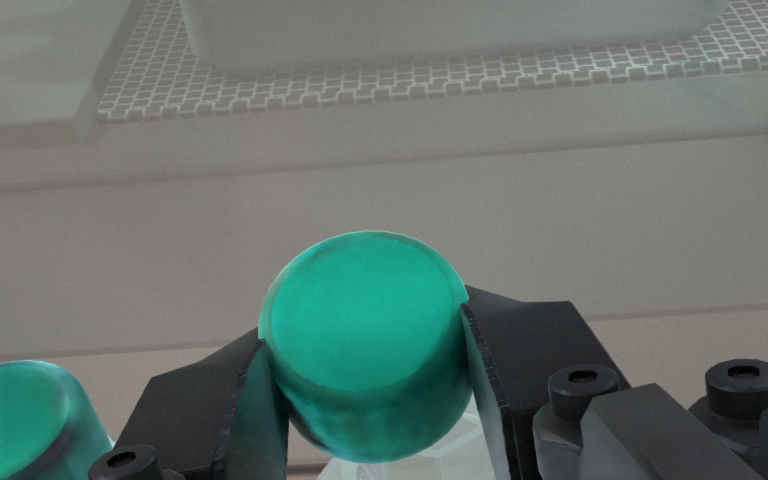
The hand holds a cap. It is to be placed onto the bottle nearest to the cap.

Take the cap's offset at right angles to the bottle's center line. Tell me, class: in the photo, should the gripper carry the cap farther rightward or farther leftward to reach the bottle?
It should carry it farther rightward.

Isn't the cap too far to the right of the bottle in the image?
No

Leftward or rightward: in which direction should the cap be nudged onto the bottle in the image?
Rightward

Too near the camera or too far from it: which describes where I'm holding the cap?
Too near the camera.

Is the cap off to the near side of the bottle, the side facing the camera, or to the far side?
near

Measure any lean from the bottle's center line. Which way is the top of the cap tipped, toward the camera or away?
toward

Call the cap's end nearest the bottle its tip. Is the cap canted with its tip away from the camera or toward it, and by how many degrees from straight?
Tip away from the camera, 12°

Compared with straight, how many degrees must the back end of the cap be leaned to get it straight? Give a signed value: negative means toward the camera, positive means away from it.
+12°

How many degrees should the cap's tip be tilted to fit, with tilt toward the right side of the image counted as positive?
-3°
